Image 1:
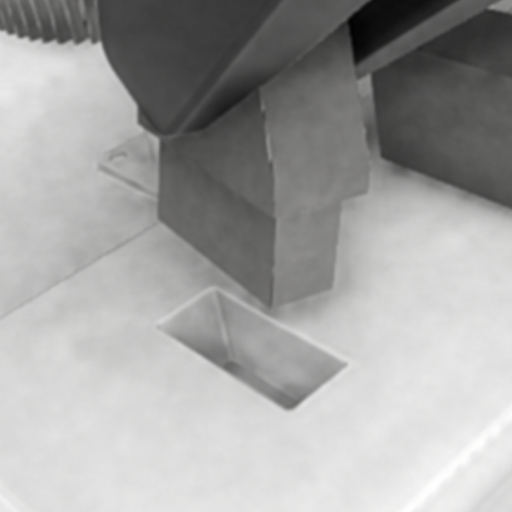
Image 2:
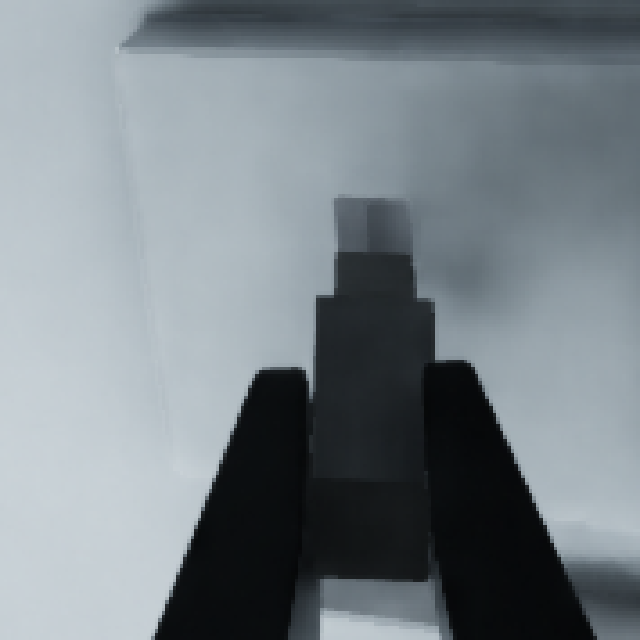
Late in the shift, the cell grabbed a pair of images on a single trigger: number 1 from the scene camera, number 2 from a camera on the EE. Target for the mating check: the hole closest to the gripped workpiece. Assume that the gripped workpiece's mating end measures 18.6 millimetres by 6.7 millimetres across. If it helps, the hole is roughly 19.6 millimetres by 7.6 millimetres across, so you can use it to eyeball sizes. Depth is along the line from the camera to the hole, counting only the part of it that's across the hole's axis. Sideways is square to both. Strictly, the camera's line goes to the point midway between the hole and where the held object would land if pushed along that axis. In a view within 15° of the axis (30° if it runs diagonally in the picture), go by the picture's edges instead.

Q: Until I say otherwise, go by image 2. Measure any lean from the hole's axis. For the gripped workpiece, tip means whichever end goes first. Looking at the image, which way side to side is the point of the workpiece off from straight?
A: Left
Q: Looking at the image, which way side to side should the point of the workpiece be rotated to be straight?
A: Right
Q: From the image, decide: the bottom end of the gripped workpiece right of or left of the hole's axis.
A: Right
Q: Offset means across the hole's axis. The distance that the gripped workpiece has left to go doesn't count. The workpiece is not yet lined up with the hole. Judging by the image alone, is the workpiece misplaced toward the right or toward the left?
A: Toward the right
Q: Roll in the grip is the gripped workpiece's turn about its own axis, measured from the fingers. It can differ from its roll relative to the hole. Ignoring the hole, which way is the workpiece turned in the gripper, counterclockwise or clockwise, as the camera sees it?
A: It's turned clockwise in the gripper.
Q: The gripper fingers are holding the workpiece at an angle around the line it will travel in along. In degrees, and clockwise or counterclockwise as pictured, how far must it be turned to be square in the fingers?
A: 6 degrees, counterclockwise
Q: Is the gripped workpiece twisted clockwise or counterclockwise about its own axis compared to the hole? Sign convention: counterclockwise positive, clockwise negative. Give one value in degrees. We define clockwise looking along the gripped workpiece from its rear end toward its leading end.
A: -7
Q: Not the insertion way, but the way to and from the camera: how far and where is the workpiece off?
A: 0.9 mm too close to the camera
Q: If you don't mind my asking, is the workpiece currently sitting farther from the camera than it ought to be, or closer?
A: closer
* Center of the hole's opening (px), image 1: (247, 342)
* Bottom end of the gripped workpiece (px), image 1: (241, 252)
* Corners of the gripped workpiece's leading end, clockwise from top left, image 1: (156, 218), (217, 203), (333, 288), (270, 309)
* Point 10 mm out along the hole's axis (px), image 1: (228, 258)
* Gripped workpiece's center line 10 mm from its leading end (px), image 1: (248, 150)
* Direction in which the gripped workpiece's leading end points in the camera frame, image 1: [-0.11, 0.90, 0.42]
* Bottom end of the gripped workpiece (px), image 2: (369, 339)
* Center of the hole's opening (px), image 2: (378, 288)
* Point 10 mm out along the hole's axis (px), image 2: (351, 341)
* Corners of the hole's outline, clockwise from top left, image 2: (333, 196), (410, 200), (422, 378), (348, 371)
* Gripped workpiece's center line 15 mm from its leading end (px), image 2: (370, 443)
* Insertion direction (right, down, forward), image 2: [0.31, -0.37, 0.87]
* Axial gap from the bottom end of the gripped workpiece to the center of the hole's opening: 9.6 mm
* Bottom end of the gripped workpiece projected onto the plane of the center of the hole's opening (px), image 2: (394, 288)
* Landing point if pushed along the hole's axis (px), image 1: (259, 332)
